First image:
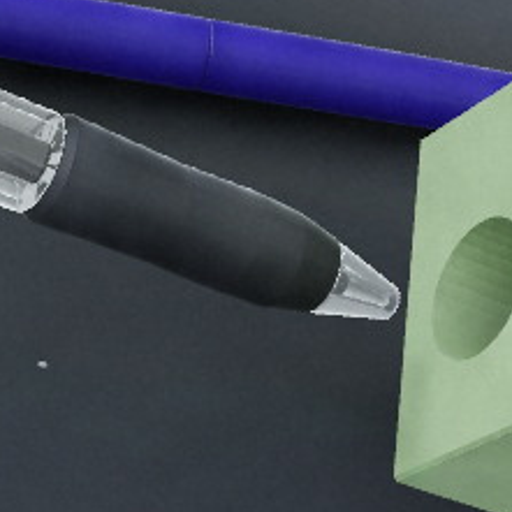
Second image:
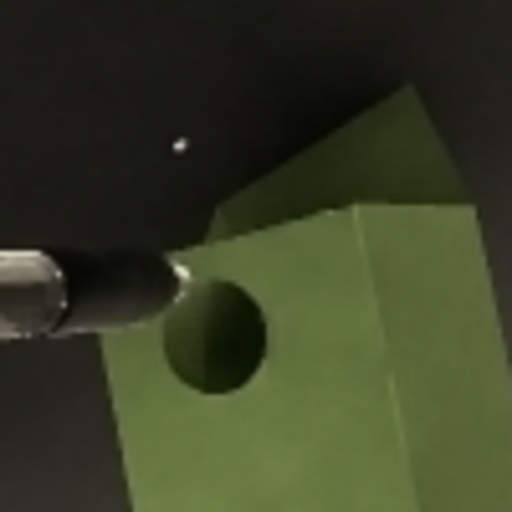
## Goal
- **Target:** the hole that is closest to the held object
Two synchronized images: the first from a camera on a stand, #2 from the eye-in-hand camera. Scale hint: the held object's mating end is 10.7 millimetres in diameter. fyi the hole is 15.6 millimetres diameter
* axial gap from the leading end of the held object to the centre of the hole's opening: 0.52 cm
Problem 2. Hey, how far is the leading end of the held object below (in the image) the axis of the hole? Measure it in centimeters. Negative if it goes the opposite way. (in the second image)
-0.78
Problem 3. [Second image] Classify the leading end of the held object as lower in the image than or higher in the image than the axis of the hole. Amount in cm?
higher, 0.78 cm
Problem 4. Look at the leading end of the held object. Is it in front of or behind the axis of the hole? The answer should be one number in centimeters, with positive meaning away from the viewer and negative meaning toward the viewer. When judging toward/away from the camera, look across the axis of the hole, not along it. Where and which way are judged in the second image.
0.18
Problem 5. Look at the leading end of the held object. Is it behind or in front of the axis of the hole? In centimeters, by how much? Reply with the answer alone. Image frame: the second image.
behind, 0.18 cm
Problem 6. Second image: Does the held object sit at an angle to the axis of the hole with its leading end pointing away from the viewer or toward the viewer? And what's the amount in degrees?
away, 1 degree
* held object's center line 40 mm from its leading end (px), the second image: (29, 292)
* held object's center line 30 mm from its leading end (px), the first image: (136, 201)
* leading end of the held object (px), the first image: (390, 303)
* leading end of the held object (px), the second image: (180, 281)
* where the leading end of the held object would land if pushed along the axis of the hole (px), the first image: (430, 319)
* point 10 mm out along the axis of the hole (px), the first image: (398, 256)
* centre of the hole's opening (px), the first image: (477, 288)
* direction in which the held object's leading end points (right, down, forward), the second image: [0.58, 0.06, 0.82]
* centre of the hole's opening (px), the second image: (213, 336)
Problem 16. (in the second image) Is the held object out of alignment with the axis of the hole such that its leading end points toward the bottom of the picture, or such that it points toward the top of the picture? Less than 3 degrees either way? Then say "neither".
neither
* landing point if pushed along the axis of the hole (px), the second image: (197, 280)
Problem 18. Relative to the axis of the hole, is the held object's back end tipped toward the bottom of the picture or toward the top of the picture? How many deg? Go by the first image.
up, 1 degree
